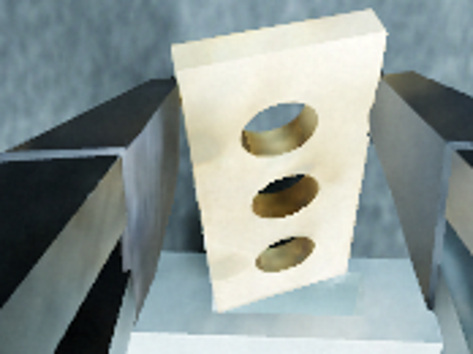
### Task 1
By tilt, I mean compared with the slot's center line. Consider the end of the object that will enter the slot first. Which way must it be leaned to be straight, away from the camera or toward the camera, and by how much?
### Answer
Away from the camera, 2°

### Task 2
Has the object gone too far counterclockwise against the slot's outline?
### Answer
Yes

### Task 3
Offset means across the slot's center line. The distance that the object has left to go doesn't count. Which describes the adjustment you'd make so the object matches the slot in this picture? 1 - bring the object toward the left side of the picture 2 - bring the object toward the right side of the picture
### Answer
2

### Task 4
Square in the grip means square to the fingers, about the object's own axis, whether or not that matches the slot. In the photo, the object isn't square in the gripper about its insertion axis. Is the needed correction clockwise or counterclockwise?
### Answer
Clockwise
